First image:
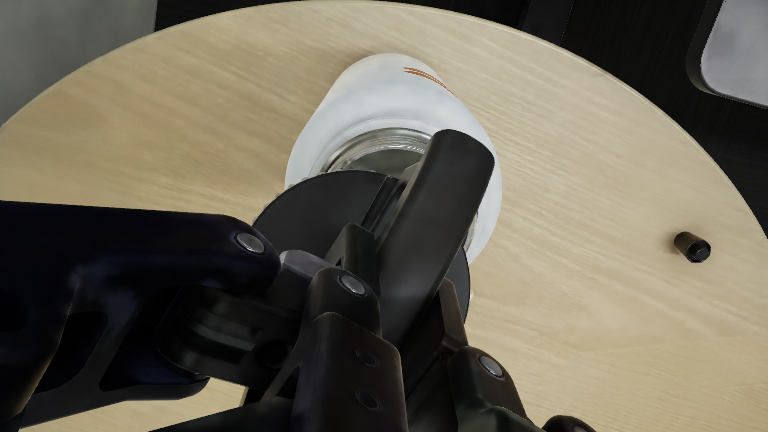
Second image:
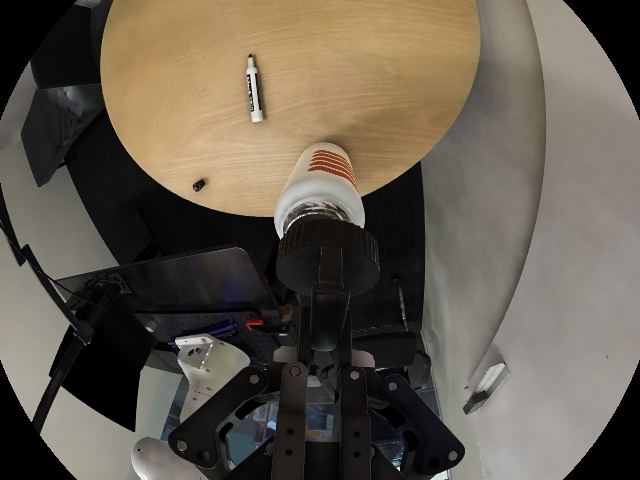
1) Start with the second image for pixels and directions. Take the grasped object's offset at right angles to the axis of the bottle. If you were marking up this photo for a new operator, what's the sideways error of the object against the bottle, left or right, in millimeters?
Right, 9.3 mm
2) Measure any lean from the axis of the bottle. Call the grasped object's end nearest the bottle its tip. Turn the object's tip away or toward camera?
away
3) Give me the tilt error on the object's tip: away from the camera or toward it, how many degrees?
Toward the camera, 18°
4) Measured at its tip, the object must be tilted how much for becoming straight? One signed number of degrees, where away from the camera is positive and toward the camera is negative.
+18°
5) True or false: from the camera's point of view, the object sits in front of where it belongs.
True
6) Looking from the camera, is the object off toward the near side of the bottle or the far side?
Near side
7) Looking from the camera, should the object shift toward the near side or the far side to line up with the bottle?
Far side
